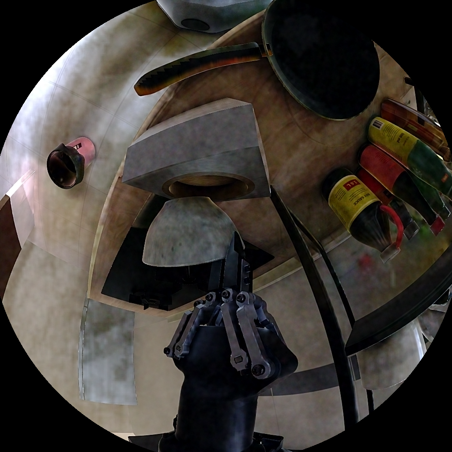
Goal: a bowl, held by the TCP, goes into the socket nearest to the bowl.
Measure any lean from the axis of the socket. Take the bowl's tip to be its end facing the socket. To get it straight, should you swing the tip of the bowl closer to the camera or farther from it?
farther
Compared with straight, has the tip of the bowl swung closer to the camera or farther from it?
closer
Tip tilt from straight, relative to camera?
6° toward the camera.
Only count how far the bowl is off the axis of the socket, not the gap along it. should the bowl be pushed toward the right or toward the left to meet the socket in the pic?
toward the right
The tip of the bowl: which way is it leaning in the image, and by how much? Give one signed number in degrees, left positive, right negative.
6°
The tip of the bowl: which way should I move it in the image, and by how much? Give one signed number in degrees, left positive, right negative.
-6°
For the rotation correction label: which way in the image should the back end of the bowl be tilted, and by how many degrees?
Left, 6°
